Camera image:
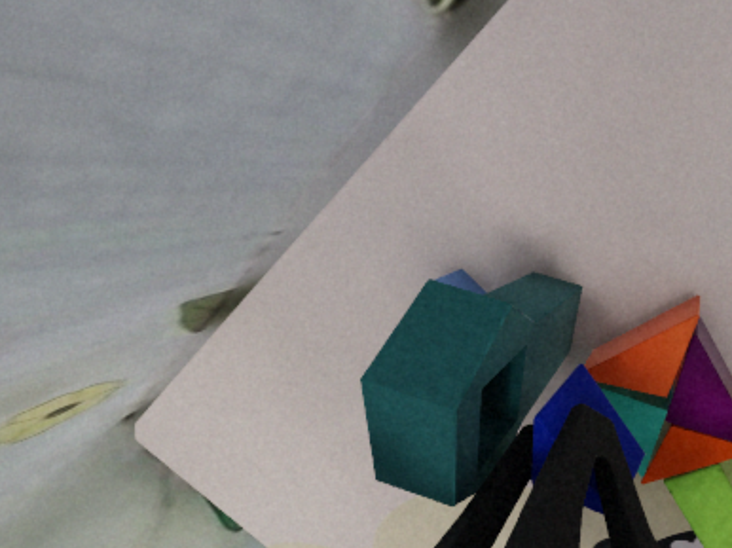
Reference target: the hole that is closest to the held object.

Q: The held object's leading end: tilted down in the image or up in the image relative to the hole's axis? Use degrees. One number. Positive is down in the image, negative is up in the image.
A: -3

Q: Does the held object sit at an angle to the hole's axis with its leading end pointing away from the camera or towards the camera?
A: away

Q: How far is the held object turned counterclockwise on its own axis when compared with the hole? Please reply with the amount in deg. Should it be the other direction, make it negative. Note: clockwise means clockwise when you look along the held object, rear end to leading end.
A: 8
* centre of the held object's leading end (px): (555, 422)
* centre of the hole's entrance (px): (502, 406)
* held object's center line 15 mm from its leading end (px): (601, 441)
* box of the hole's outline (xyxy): [477, 344, 526, 473]
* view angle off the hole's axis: 73°
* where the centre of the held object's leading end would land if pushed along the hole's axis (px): (505, 406)
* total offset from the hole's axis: 2 mm
